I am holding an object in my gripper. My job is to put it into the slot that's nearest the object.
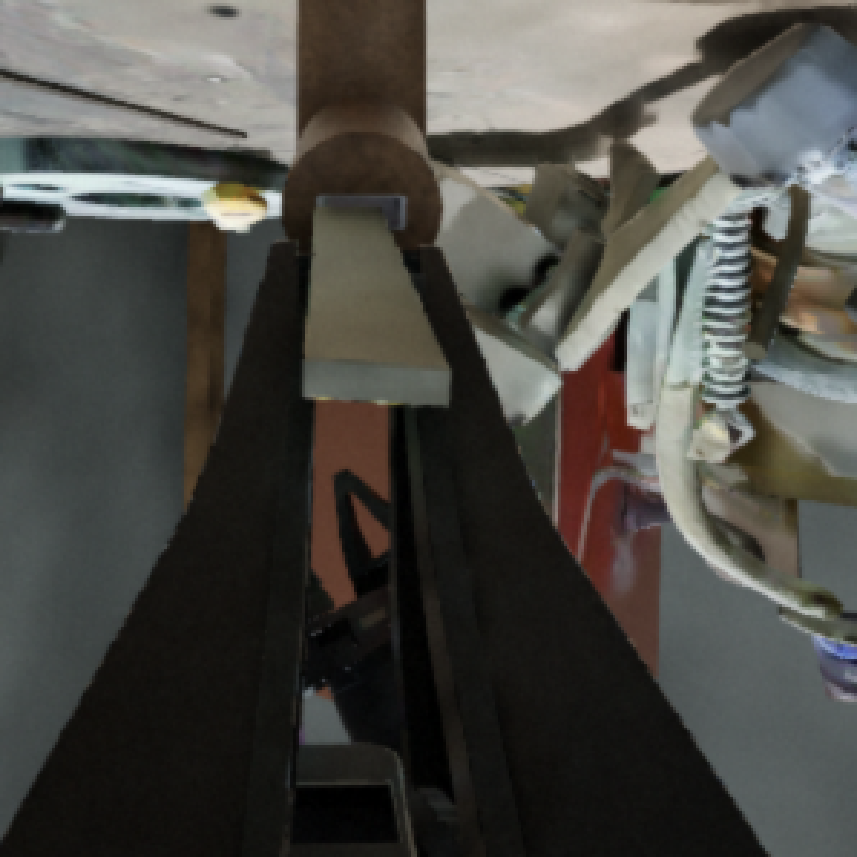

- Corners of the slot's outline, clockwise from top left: [322, 197], [400, 197], [400, 227], [322, 227]
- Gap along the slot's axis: 2.3 mm
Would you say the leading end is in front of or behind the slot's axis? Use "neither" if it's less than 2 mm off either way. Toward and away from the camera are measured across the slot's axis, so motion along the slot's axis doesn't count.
neither
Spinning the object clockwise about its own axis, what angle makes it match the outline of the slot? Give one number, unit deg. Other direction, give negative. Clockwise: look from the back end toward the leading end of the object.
-1
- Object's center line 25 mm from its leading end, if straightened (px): [344, 285]
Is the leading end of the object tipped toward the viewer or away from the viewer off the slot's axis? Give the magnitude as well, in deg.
2° away
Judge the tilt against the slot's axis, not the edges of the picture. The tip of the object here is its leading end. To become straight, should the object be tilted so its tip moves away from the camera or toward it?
It should be tilted so its tip moves toward the camera.
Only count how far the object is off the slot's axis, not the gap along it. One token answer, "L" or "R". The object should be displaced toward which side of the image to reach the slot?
R
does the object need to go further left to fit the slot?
no
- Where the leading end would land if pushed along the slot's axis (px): [348, 213]
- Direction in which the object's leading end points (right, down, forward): [-0.05, -0.29, 0.96]
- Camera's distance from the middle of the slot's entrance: 11.9 cm
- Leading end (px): [348, 218]
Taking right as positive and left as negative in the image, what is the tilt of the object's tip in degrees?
-3°
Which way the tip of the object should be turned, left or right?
It should be turned to the right.
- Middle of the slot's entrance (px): [361, 212]
